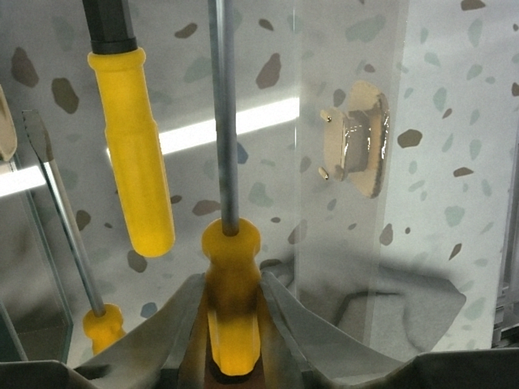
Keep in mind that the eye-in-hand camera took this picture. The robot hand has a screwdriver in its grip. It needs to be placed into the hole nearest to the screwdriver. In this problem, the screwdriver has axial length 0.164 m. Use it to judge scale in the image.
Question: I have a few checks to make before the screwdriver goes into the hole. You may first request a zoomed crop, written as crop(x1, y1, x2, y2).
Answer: crop(100, 189, 300, 389)
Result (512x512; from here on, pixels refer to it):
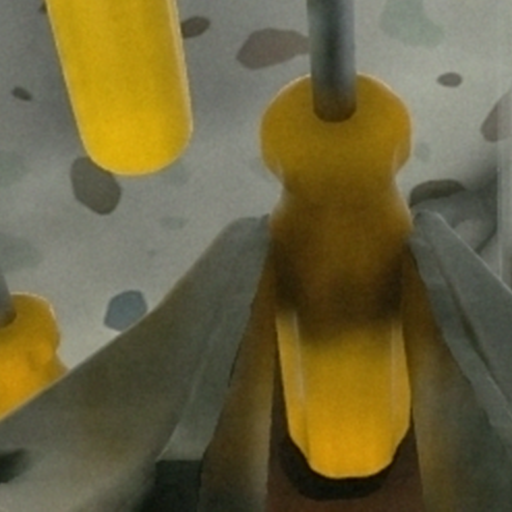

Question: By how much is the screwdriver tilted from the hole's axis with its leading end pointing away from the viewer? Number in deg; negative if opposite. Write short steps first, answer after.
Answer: Leading end at [349, 428]
50 mm back along its center line: [339, 212]
If it were straight, that would be at [335, 159]
The difference has a component of 47.4 px toward the viewer
At about 4.89 px/mm, that's 47.4 / 4.89 = 9.7 mm
Its tail end leans asin(9.7 / 50) = 11° that way, so its leading end points away from the viewer
=> 11

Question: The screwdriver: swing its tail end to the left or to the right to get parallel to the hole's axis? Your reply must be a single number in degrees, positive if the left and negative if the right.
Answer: 0
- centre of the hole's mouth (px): [338, 449]
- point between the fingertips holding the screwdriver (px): [338, 189]
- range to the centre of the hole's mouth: 18.2 cm
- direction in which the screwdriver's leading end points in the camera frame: [-0.01, 0.77, 0.64]
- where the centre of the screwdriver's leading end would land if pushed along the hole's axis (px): [350, 447]
